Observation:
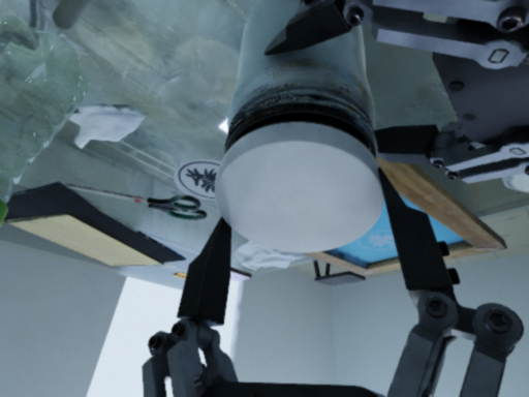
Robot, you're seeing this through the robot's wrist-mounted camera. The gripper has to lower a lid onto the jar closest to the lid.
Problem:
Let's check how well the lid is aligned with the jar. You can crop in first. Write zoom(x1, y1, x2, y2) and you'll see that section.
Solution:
zoom(180, 50, 440, 310)
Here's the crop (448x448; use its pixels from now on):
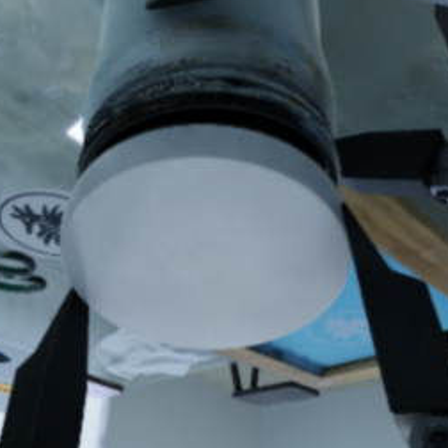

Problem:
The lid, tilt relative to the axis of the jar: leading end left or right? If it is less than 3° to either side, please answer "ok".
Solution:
ok

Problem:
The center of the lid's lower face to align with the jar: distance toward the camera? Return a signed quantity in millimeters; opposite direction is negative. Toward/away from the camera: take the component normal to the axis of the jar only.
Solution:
-0.1

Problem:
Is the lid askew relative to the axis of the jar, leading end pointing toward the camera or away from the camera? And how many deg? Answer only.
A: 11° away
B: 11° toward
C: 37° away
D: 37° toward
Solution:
A

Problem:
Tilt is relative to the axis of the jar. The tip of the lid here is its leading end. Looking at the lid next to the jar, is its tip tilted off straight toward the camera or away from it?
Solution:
Its tip is tilted off away from the camera.

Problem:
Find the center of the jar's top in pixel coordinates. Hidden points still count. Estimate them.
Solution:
[203, 204]

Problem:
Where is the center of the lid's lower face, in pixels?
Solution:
[201, 243]

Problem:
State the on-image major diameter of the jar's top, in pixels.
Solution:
261

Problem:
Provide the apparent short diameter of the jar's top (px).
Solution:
165

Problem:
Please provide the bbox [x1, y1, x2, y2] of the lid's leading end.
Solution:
[65, 122, 347, 324]

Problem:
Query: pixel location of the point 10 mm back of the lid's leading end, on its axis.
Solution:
[199, 267]

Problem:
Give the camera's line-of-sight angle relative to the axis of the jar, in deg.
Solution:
52

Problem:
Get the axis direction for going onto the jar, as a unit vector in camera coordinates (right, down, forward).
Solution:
[0.08, -0.85, 0.52]

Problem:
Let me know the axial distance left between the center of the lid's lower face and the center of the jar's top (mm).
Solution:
16.1

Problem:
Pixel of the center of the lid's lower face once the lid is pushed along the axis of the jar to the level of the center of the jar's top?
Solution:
[201, 204]

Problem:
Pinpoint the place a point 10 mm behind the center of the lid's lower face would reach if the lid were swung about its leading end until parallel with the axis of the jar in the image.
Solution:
[200, 271]

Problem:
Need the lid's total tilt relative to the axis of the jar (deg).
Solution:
12
